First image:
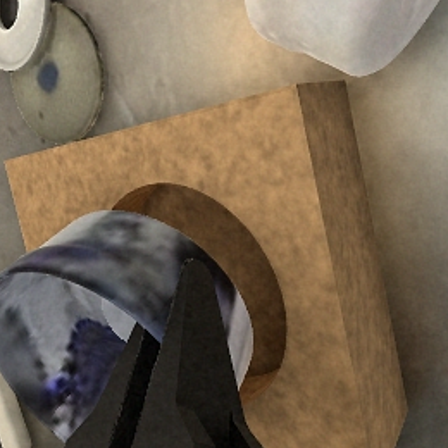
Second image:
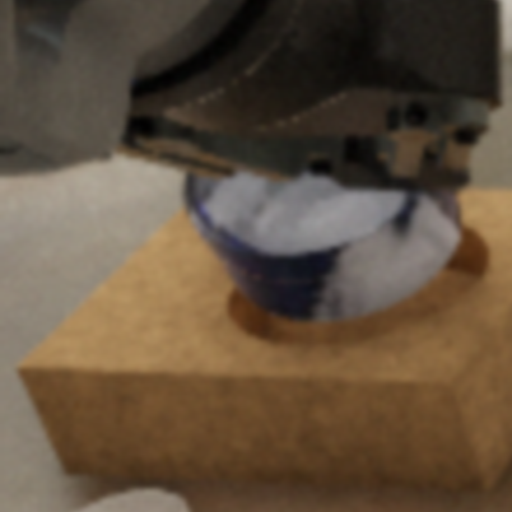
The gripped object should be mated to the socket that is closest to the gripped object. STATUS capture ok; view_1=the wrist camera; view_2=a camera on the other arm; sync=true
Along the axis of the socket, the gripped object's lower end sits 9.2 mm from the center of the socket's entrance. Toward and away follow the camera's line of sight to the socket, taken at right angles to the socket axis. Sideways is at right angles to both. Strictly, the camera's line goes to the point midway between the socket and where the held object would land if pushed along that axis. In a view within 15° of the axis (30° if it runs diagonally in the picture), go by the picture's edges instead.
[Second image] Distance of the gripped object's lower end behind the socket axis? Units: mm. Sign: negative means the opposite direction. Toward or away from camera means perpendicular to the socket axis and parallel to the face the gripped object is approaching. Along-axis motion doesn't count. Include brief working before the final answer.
The second image: leading end at (348, 242), socket at (360, 278)
The first image: leading end at (150, 302), socket at (178, 297)
Let g be the gap along the axis, d the offset away from the second image's camera, and s the offset to the right in the second image
s ≈ 0.2 mm
In the second image it looks 9.5 mm out along the axis: 0.89 g + 0.46 d = 9.5
In the first image it looks -3.0 mm across the axis (down is positive): -0.99 d - 0.14 s = -3.0
Solving: g = 9.1 mm, d = 3.0 mm
So: 3.0
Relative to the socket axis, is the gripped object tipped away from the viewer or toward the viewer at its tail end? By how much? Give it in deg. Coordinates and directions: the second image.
Toward, 16 deg
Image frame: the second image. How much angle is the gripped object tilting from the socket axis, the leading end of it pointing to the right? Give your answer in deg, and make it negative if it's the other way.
5
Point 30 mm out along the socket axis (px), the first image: (98, 350)
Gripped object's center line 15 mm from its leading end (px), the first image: (119, 343)
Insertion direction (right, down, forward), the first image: [0.58, -0.19, 0.80]
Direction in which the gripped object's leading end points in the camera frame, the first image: [0.43, -0.43, 0.79]
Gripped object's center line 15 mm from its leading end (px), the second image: (328, 202)
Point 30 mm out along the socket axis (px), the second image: (324, 177)
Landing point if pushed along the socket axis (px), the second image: (359, 273)
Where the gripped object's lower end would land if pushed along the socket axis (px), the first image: (172, 288)
